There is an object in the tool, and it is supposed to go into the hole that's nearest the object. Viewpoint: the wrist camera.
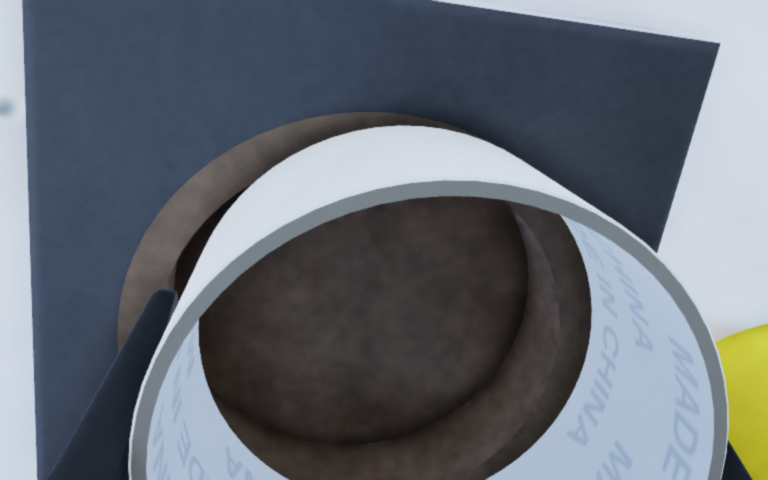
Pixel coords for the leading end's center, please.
(399, 335)
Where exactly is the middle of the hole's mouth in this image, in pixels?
(364, 347)
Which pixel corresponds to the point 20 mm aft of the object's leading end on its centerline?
(414, 384)
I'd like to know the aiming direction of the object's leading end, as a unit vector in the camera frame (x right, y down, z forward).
[-0.10, -0.28, 0.95]
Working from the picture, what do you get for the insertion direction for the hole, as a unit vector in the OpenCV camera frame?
[-0.11, -0.37, 0.92]
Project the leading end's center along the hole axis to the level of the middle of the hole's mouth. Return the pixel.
(394, 316)
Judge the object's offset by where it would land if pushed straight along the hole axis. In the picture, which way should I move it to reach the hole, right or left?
left
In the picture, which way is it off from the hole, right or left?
right
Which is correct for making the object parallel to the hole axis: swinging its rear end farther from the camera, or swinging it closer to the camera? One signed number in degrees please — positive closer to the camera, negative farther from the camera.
-5
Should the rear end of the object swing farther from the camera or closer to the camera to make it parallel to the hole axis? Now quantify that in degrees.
5 deg farther
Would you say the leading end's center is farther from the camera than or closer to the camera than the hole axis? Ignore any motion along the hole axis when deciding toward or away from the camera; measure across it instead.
Closer
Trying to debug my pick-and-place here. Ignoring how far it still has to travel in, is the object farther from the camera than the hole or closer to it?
Closer
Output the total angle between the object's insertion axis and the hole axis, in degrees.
5
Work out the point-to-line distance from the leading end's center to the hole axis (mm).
9.3
